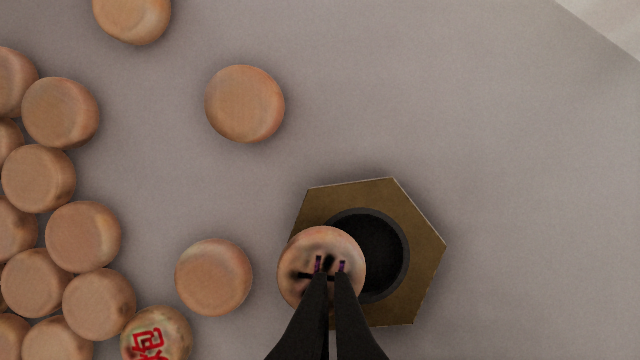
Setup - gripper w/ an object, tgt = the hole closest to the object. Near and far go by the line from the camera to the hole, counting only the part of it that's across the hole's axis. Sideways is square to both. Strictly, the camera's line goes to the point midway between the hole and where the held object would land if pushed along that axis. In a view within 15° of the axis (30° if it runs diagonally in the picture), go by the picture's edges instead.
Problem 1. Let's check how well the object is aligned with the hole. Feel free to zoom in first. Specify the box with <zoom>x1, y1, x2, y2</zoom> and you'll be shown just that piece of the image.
<zoom>180, 130, 410, 360</zoom>
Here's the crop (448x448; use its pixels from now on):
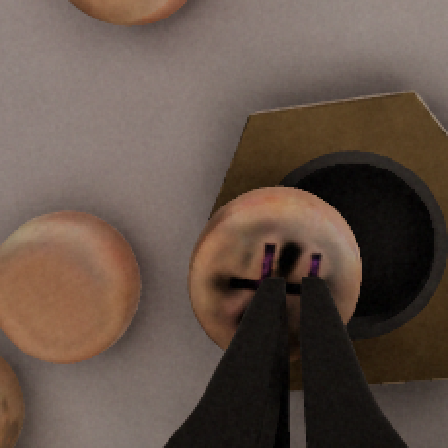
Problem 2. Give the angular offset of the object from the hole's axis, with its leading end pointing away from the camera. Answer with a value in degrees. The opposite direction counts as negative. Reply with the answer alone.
-0.4
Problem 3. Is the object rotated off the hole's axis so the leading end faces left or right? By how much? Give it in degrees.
left, 9.4°
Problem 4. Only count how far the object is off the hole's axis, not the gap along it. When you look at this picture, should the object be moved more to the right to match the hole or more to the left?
right
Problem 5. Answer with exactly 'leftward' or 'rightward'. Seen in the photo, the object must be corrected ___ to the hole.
rightward
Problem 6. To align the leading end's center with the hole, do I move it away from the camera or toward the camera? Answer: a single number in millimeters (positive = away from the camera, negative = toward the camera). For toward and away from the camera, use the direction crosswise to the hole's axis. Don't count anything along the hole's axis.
-7.0
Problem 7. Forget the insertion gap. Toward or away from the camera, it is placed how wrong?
Too far away from the camera
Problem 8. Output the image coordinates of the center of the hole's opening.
(350, 245)
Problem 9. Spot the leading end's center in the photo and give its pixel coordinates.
(275, 263)
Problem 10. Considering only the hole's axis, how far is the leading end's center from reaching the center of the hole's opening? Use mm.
Can't tell exactly when looking along the axis: about 0 to 12 mm. A side view would settle it.
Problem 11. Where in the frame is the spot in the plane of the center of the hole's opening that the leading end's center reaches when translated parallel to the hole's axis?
(282, 253)
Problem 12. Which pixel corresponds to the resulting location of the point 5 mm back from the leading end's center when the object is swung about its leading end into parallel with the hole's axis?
(270, 271)
